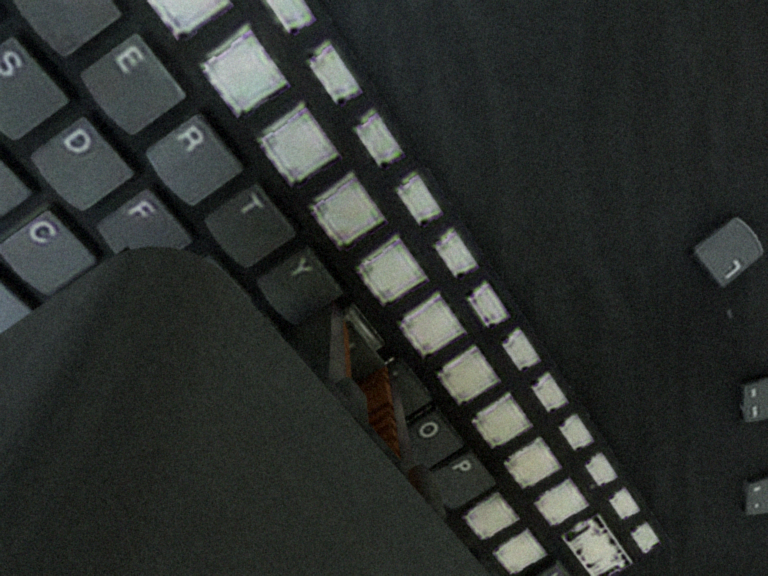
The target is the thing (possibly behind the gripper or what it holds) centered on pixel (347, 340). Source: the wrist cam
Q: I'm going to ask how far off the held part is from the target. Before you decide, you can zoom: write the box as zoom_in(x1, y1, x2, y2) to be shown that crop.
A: zoom_in(230, 260, 400, 430)
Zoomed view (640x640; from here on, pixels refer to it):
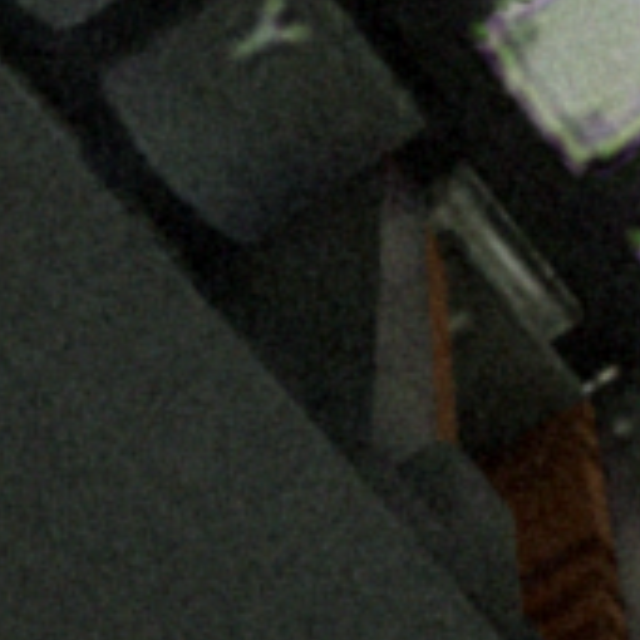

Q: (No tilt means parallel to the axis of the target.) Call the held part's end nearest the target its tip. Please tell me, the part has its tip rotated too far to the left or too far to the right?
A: Too far to the right.
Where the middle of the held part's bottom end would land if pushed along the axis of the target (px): [417, 349]
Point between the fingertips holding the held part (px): [414, 370]
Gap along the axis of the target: 2.6 mm
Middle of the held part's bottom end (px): [422, 369]
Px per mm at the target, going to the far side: 13.2

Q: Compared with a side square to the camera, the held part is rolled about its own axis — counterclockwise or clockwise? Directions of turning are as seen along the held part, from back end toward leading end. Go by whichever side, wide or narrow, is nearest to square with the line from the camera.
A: Counterclockwise
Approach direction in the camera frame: [-0.19, -0.44, 0.88]

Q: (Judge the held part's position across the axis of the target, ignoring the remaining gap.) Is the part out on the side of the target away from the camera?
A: Yes
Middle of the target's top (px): [443, 302]
